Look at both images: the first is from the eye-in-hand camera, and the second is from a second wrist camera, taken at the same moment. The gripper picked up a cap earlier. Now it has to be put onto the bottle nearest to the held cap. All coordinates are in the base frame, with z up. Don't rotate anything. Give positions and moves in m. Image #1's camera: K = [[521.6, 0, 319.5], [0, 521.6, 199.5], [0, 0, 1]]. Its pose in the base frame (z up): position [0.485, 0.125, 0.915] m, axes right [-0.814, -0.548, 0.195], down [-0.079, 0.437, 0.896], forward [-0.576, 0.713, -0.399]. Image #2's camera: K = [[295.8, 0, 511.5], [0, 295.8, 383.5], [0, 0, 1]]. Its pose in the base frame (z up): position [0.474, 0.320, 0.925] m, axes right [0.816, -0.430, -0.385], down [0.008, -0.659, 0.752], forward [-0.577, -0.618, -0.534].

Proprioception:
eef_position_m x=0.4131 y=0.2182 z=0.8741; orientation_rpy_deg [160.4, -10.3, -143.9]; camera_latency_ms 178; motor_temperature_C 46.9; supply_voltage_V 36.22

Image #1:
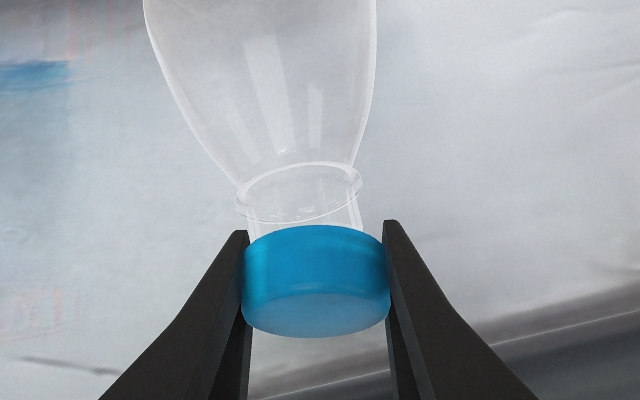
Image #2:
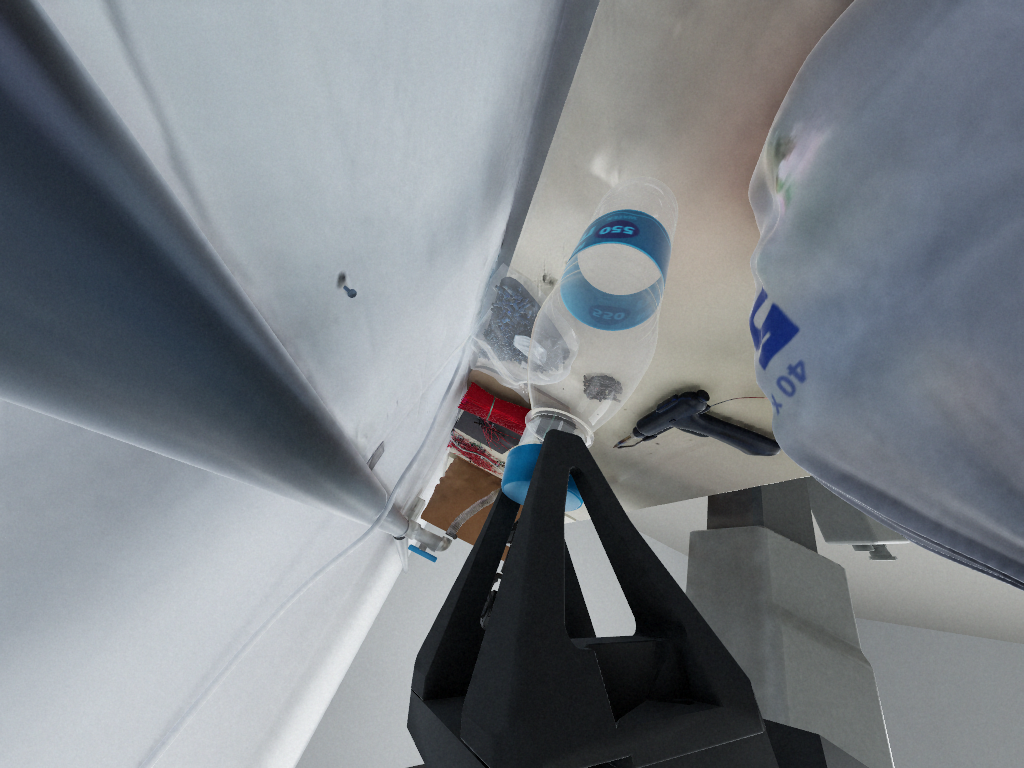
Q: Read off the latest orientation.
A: [160.4, -10.3, -143.9]

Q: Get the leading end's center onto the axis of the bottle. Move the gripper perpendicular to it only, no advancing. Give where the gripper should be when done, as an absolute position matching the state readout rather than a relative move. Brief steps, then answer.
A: Now at x=0.4131 y=0.2182 z=0.8741
Move by x=0.0004 y=0.0005 z=0.0000
x: 0.4131 + 0.0004 = 0.4135
y: 0.2182 + 0.0005 = 0.2187
z: 0.8741 + 0.0000 = 0.8741
=> x=0.4135 y=0.2187 z=0.8741

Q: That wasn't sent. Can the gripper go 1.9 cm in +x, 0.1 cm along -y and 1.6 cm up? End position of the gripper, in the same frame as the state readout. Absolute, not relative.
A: x=0.4321 y=0.2172 z=0.8901
